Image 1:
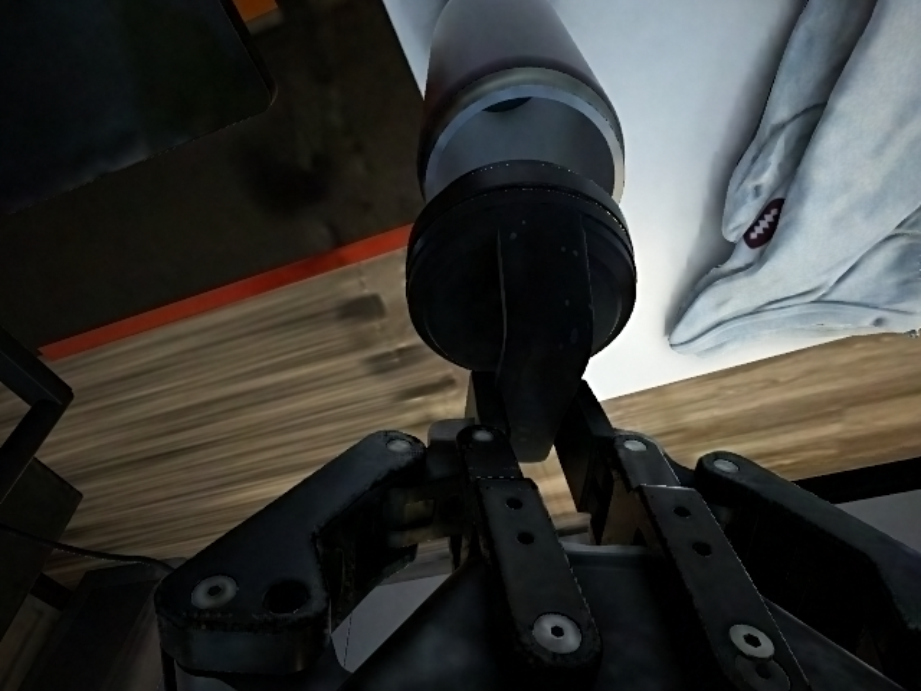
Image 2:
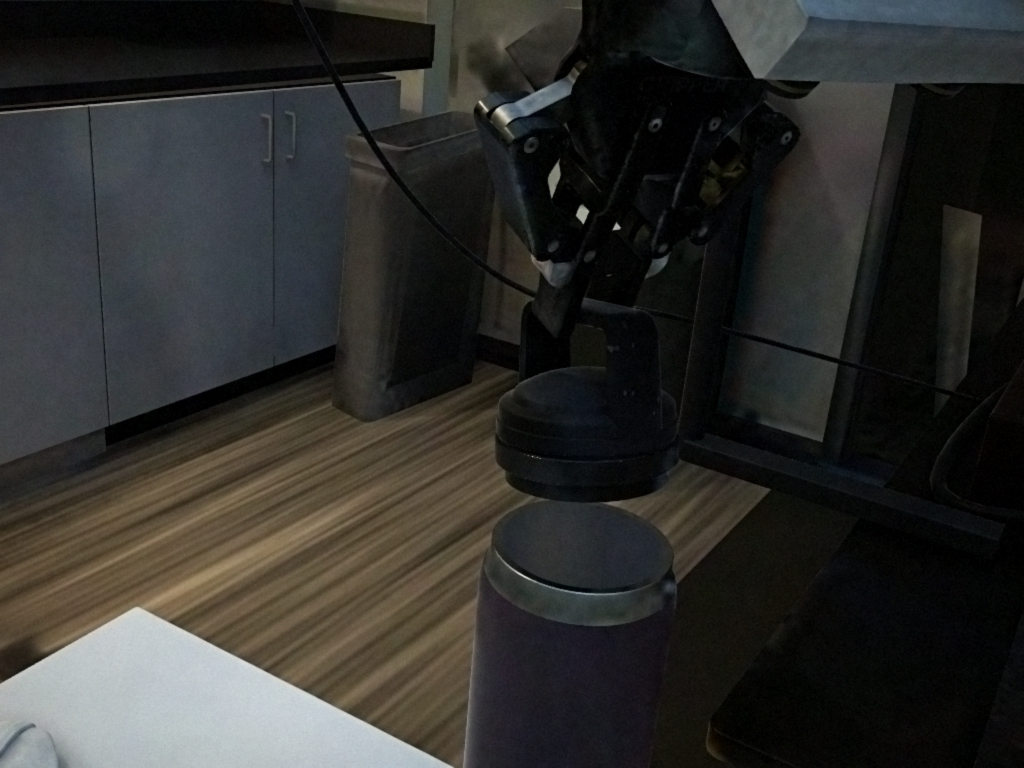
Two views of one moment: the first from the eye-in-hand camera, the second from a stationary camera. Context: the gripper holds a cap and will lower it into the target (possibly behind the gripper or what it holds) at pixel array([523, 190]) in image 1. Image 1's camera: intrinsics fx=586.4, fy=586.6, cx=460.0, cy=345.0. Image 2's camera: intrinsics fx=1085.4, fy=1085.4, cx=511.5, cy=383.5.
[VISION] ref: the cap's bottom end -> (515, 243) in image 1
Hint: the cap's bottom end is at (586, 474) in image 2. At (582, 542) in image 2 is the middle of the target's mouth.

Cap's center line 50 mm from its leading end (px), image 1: (523, 351)
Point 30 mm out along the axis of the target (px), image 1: (531, 227)
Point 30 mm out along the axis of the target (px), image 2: (590, 480)
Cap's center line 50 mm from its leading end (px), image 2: (586, 359)
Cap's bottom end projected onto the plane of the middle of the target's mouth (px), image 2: (579, 532)
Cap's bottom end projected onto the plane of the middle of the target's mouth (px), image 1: (510, 207)

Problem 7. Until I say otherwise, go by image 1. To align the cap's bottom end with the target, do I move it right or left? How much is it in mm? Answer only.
Right, 6.3 mm

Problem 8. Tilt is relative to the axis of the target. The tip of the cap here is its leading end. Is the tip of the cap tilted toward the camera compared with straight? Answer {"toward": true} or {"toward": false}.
{"toward": true}

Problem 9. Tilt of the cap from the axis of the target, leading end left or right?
Right

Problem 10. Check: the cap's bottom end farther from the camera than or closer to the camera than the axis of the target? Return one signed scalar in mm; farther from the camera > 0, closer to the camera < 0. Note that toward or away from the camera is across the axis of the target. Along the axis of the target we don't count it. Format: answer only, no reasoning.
6.3

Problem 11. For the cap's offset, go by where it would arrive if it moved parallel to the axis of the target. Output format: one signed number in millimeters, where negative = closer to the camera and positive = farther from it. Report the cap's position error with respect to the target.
6.3
